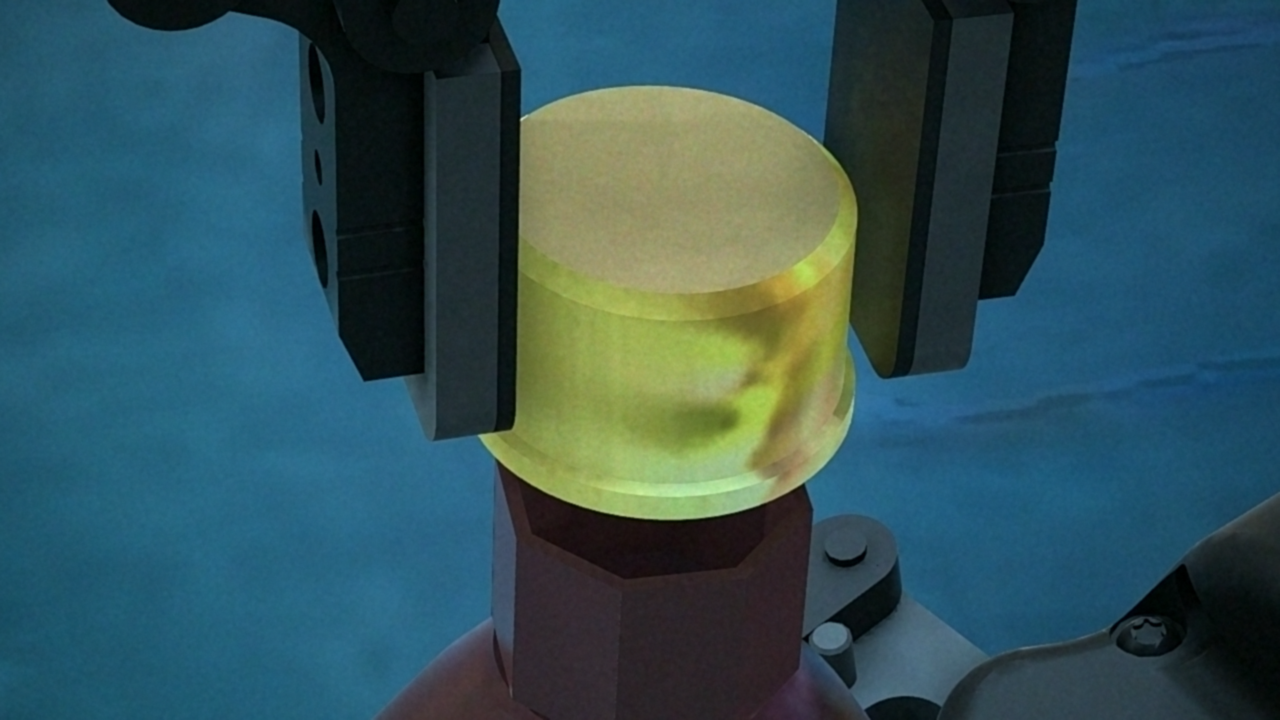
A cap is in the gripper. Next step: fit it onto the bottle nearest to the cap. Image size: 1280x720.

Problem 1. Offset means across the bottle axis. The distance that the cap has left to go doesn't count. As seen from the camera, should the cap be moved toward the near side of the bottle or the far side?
near
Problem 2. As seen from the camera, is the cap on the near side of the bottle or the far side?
far
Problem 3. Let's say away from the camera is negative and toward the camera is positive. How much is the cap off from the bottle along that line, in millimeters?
-2 mm
